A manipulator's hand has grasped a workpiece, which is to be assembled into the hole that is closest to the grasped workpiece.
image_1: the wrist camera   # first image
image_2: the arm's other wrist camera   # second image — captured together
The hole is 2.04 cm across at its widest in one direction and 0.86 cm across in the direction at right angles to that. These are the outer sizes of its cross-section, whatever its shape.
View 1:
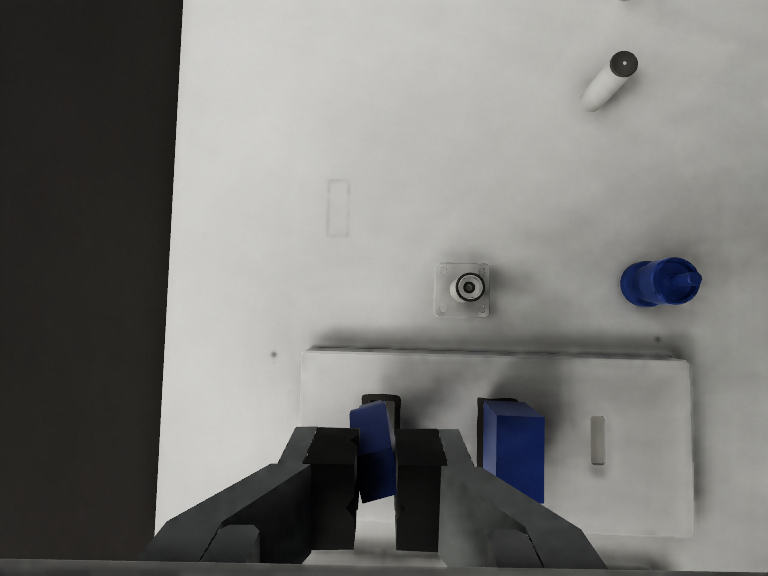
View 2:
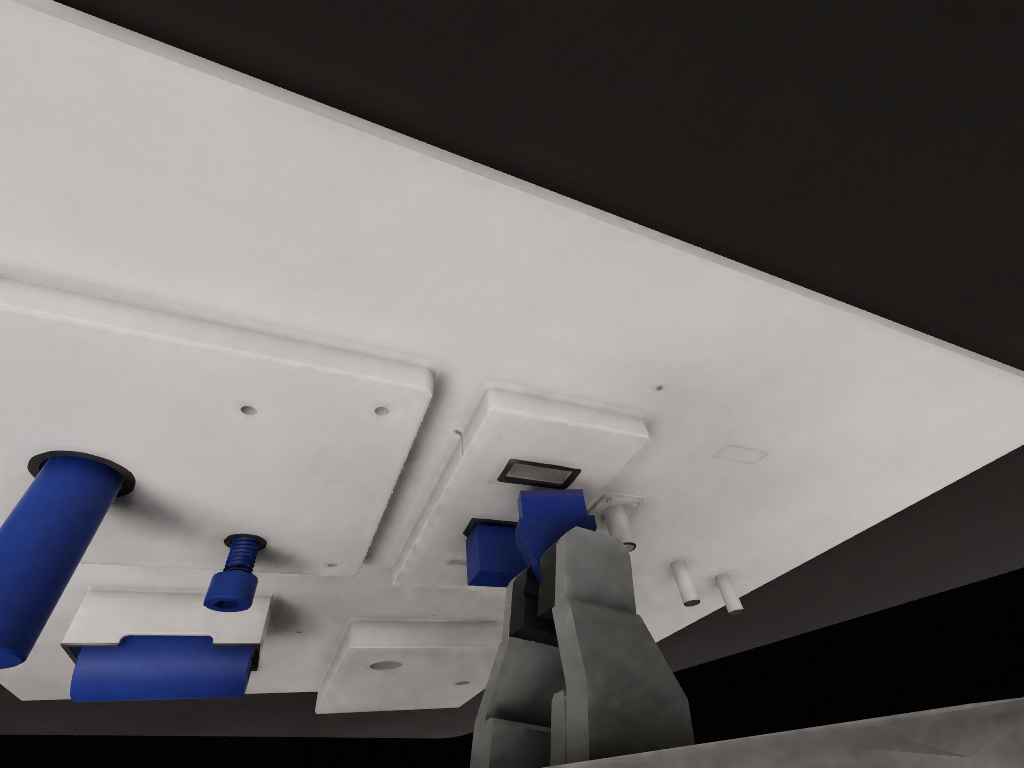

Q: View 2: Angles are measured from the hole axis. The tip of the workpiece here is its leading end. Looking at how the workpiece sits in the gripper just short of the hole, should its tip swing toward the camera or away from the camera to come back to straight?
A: Its tip should swing 3.3° away from the camera.
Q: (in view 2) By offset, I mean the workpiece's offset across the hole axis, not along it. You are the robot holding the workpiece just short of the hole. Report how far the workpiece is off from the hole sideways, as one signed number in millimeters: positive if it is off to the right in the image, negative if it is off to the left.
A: +1.9 mm
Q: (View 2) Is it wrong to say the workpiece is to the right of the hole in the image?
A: No
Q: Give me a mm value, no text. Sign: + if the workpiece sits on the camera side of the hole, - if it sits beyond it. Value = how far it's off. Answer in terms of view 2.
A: -1.0
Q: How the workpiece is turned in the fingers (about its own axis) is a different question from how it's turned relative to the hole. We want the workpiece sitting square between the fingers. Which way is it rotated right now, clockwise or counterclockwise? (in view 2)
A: Right now it's rotated counterclockwise, by 15.7°.
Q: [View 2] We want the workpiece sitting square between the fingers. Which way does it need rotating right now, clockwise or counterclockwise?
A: It needs rotating clockwise, by 15.7°.
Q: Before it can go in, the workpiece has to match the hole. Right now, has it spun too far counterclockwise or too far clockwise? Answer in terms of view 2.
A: counterclockwise
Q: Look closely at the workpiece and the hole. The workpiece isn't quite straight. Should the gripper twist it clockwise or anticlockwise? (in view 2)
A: clockwise
